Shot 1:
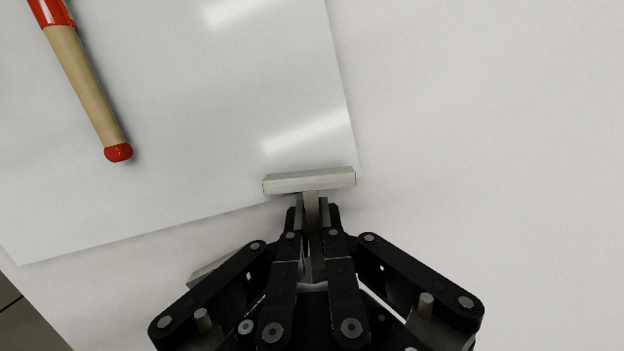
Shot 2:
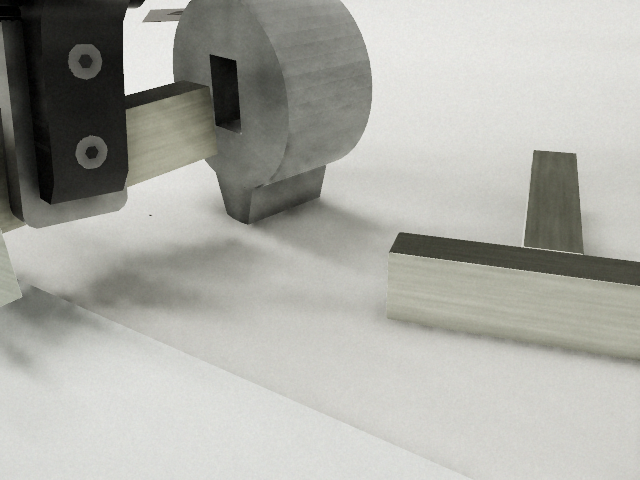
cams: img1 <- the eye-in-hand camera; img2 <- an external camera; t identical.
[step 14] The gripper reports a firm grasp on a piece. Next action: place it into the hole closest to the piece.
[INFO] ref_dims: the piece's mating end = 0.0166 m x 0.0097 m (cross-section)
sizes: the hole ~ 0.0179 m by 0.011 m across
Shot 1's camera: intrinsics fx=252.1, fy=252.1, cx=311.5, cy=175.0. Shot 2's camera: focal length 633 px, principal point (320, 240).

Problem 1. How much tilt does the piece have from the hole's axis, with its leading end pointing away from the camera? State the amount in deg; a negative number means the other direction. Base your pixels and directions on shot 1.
-2.1
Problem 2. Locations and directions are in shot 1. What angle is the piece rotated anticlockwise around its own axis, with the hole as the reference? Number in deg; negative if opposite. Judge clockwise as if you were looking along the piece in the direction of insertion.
0.2
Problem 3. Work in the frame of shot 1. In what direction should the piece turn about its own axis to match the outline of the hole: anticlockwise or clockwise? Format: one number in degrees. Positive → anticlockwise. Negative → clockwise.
-0.2
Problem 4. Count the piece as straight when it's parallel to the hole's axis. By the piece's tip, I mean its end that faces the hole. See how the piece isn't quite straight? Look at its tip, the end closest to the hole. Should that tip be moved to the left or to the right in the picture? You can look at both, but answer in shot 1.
Left
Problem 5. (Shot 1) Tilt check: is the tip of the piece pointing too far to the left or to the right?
right
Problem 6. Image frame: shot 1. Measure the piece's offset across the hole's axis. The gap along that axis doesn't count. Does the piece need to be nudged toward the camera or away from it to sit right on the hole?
Toward it
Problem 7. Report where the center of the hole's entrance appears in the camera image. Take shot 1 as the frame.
(318, 275)
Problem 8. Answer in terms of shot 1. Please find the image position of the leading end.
(318, 263)
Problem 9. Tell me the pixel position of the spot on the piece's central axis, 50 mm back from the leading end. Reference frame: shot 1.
(311, 200)
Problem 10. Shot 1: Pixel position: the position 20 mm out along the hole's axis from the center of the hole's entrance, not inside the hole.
(318, 251)
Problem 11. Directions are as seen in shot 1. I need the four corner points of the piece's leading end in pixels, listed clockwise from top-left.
(312, 257), (324, 255), (325, 269), (312, 270)
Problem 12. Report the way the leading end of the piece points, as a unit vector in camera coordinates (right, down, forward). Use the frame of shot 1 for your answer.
[0.10, 0.95, 0.28]
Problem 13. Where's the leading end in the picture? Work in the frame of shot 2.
(201, 116)
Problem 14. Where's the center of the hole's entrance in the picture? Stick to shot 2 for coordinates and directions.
(225, 94)
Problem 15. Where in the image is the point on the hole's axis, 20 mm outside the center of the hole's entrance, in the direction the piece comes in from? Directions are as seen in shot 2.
(152, 110)
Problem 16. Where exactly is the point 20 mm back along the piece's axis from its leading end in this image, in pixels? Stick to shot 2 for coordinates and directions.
(129, 139)
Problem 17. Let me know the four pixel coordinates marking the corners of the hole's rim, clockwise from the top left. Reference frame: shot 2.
(209, 54), (236, 60), (241, 134), (215, 125)
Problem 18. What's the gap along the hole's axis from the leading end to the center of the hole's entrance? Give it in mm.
7.3 mm
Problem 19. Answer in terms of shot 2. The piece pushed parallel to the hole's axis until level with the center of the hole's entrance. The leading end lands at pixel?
(226, 110)
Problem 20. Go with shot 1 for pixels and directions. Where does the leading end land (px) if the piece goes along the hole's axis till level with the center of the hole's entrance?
(319, 271)
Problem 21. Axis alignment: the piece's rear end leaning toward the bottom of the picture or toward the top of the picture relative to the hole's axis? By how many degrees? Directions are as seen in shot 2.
down, 3.1°
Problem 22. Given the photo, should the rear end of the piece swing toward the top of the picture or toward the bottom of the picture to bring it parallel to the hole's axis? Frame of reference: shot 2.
up
